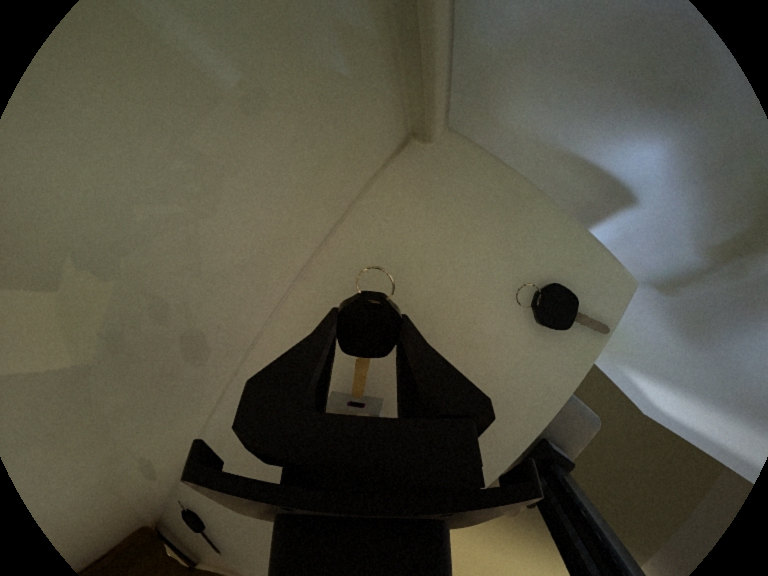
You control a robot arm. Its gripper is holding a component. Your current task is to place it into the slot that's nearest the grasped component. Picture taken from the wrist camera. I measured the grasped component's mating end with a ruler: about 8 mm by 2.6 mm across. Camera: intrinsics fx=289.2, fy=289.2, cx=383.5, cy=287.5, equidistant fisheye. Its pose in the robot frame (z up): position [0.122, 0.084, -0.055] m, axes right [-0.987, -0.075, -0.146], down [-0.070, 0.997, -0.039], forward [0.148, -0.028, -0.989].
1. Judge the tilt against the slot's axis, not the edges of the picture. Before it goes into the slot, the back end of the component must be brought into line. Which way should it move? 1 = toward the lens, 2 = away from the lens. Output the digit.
2
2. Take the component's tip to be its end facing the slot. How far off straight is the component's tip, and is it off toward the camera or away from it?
12°, away from the camera
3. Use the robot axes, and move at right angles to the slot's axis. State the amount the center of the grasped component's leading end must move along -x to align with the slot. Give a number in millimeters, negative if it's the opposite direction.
-1.1
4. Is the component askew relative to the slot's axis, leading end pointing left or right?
left
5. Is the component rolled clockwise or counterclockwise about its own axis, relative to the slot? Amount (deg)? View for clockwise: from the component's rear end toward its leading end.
Unclear from this view: probably between 9 deg clockwise and 23 deg counterclockwise. A closer look or another angle would help.
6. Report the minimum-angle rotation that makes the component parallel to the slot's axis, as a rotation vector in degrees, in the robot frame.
[10, 3, 9]
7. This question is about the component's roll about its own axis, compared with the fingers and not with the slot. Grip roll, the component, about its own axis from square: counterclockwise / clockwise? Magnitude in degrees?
Hard to tell from this view: probably between 11 deg clockwise and 21 deg counterclockwise. A closer look or another angle would help.
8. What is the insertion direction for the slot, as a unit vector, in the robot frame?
[0.00, 0.95, -0.31]
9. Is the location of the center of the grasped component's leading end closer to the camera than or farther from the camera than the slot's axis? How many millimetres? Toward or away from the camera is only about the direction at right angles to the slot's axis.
closer, 2.4 mm
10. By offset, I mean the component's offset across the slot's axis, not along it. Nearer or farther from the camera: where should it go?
farther
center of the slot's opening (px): [356, 404]
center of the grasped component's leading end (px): [356, 397]
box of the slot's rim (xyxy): [348, 401, 363, 407]
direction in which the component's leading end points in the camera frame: [-0.16, 0.87, 0.46]
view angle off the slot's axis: 51 deg
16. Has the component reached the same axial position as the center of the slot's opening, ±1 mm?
no
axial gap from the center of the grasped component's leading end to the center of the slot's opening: 7.8 mm
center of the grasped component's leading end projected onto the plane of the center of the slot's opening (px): [357, 406]
